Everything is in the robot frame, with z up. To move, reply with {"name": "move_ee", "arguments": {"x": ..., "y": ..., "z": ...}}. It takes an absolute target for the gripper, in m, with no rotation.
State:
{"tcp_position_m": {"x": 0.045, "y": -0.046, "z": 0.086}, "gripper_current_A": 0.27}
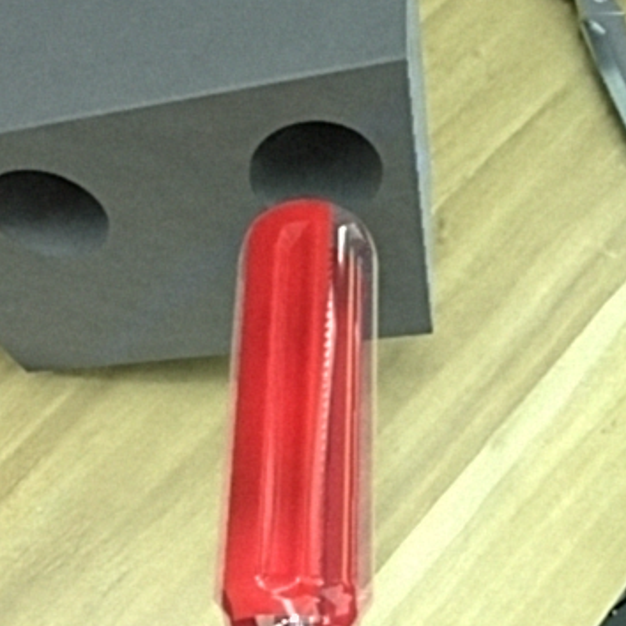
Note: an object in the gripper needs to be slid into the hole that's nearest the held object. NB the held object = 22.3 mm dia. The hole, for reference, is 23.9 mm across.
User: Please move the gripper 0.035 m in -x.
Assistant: {"name": "move_ee", "arguments": {"x": 0.010, "y": -0.046, "z": 0.086}}
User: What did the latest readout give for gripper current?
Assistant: 0.27 A
